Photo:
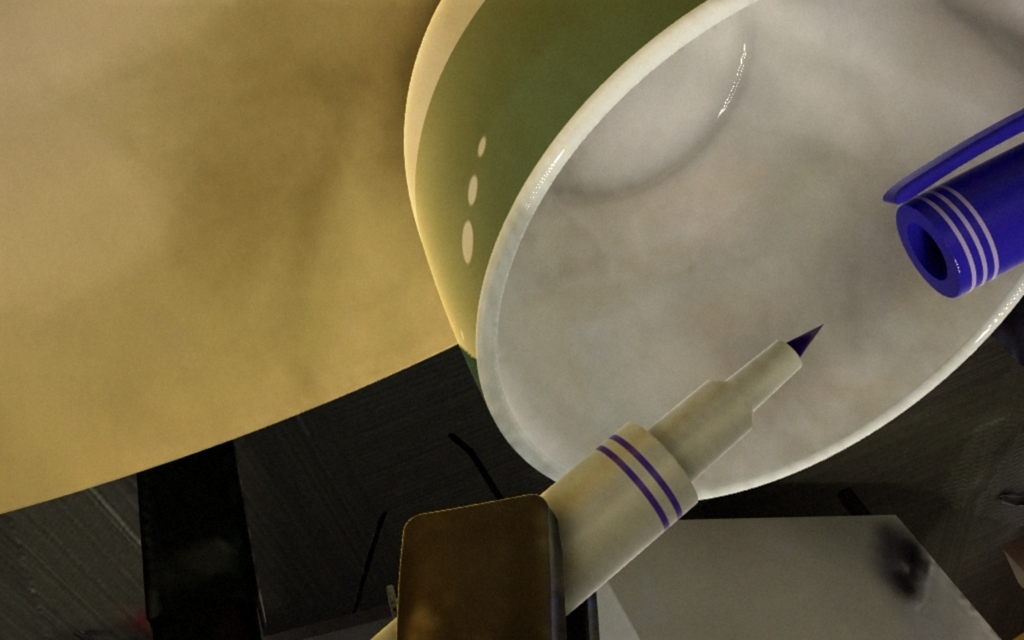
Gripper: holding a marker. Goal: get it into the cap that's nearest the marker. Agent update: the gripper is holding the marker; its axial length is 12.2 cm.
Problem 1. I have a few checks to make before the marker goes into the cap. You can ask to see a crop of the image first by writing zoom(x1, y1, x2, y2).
zoom(604, 50, 1024, 470)
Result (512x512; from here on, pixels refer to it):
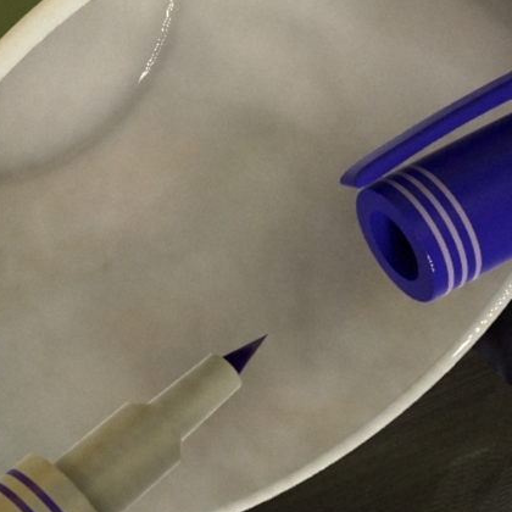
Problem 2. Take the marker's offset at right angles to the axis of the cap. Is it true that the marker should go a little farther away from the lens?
Yes
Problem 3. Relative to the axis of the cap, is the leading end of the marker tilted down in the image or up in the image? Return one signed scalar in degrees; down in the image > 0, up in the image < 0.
-11.7
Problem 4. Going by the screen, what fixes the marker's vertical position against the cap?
Bring it higher
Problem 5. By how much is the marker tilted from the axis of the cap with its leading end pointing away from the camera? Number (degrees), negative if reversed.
+12.8
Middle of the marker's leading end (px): (268, 333)
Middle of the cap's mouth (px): (393, 245)
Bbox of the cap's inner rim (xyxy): [369, 210, 418, 280]
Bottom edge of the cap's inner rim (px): (414, 280)
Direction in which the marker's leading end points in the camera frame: [0.77, -0.60, 0.19]
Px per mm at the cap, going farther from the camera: 2.6
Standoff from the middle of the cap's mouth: 23 mm
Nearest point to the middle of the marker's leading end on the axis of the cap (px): (245, 323)
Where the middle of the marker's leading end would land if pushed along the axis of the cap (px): (425, 251)
